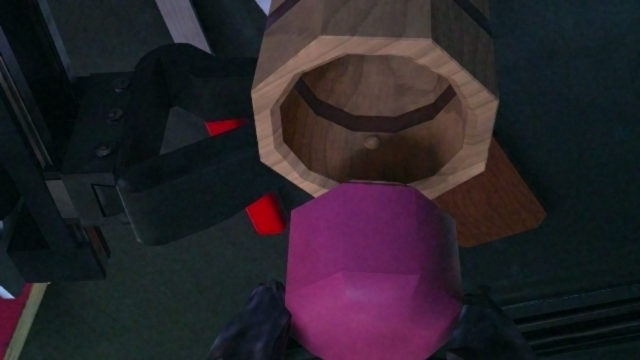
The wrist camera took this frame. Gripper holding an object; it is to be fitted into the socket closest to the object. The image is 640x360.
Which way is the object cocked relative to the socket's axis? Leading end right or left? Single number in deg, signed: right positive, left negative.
-3.4

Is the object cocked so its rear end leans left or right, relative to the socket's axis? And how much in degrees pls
3.4° right

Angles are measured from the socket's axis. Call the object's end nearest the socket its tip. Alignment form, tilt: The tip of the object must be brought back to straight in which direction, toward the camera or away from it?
The tip must be brought back 1.9° away from the camera.

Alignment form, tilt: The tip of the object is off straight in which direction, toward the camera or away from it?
The tip is off straight by 1.9° toward the camera.

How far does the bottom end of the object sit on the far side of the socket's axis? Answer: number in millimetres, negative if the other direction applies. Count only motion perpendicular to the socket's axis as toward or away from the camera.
7.3

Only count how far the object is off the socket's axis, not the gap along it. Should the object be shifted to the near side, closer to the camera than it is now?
Yes
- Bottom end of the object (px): [369, 213]
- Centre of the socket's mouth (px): [372, 132]
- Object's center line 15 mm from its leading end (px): [370, 288]
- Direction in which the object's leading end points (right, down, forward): [0.03, -0.78, 0.63]
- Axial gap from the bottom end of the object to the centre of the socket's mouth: 12.7 mm
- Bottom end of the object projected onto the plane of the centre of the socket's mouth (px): [372, 159]
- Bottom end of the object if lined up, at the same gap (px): [369, 186]
